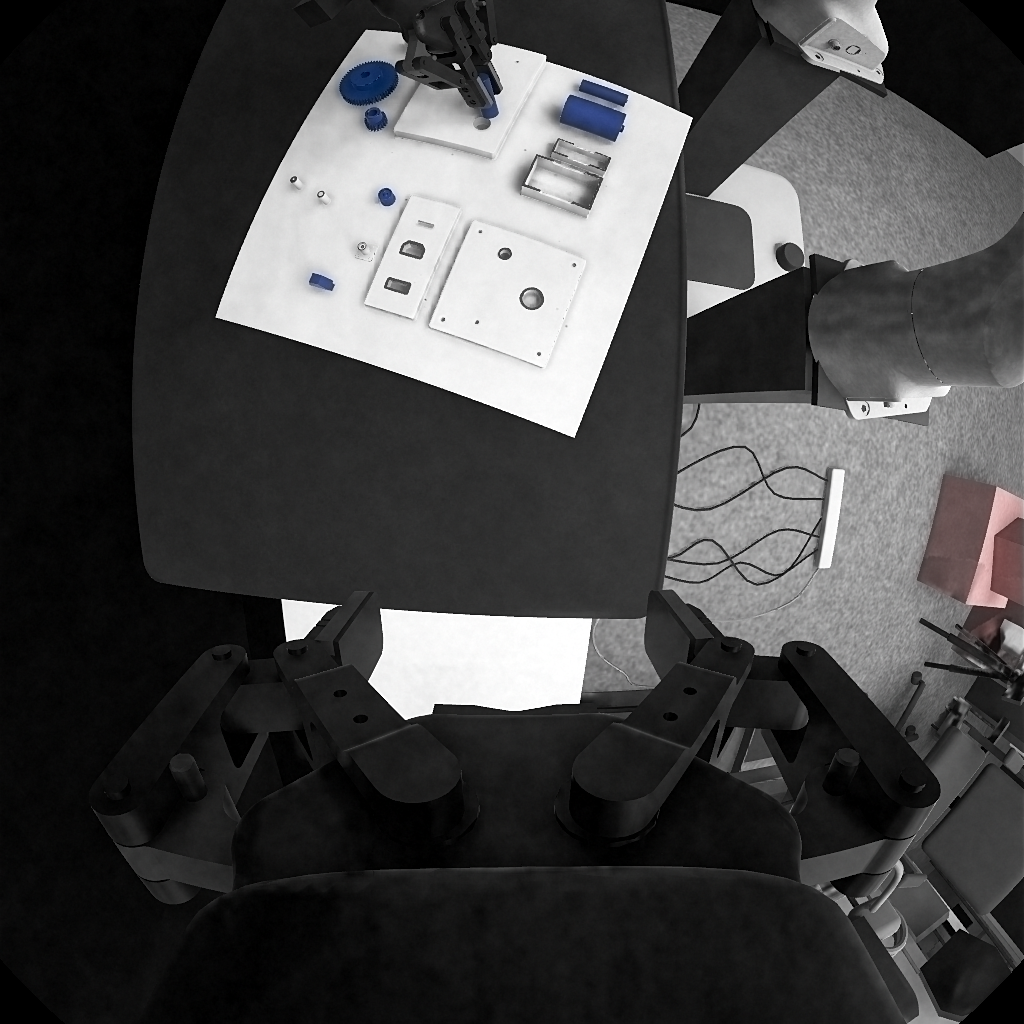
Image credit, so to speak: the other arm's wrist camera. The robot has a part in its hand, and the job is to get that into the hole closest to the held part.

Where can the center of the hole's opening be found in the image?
[481, 123]

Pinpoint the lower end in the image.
[490, 113]

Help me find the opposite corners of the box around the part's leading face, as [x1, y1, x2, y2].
[482, 108, 498, 119]

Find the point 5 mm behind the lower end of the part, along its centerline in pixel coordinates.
[489, 110]

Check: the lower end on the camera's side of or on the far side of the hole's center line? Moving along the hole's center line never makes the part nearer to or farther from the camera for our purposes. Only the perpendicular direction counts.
far side

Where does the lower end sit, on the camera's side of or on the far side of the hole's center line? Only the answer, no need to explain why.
far side

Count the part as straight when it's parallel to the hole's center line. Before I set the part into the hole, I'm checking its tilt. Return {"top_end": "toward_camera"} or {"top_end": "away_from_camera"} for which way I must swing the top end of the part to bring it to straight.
{"top_end": "toward_camera"}

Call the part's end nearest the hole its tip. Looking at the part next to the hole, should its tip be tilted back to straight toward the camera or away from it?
Its tip should be tilted back away from the camera.

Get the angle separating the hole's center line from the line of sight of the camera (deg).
36°

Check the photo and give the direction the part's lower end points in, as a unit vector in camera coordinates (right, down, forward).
[0.16, 0.00, 0.99]

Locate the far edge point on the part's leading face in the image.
[490, 109]

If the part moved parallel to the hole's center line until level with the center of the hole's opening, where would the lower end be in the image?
[490, 118]

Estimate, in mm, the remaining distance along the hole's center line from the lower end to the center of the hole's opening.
7.6 mm

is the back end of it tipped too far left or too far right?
left
